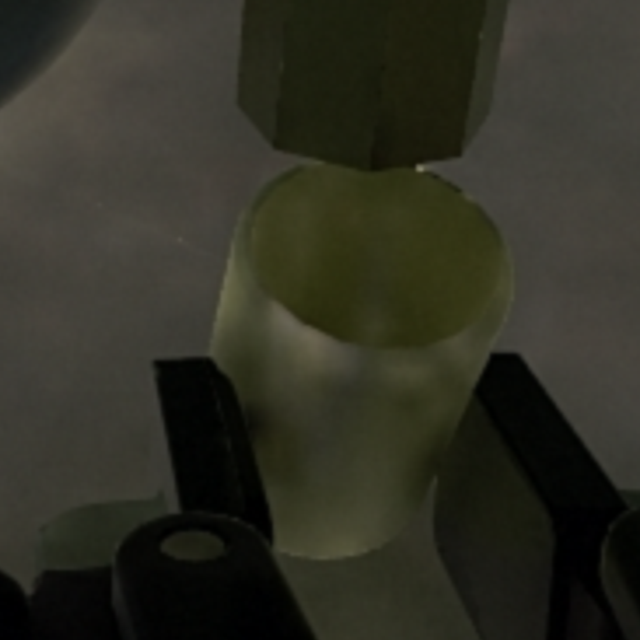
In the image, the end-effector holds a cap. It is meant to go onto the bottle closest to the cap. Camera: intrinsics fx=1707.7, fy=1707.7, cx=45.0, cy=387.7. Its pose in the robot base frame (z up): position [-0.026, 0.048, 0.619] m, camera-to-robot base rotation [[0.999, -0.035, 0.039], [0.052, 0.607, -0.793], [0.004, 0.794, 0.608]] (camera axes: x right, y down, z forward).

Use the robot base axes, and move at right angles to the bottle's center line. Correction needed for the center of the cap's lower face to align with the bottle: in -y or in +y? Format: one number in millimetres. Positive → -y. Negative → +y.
1

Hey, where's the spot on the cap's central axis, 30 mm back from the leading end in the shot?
(322, 440)

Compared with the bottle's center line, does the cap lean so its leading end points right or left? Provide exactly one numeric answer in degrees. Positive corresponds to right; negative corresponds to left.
5

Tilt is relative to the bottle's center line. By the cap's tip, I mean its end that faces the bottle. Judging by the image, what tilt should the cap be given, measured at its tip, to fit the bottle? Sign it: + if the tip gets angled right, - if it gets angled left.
-5°

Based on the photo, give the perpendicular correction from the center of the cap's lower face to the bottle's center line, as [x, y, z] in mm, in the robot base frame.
[-2.7, -0.6, 0.0]

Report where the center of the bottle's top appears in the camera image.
(361, 109)

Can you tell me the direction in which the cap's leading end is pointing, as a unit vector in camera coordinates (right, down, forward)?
[0.03, -0.59, -0.81]

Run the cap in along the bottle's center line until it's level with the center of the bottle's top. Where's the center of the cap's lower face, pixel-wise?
(395, 111)

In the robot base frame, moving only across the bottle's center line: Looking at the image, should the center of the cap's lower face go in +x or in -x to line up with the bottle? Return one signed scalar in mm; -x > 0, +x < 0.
3

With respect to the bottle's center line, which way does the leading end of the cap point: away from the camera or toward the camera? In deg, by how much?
Toward, 16°

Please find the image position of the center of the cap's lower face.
(376, 249)

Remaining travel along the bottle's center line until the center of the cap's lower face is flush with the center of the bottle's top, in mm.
14 mm

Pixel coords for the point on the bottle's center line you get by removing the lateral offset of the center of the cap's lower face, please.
(345, 247)

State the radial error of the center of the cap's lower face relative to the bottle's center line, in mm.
3 mm
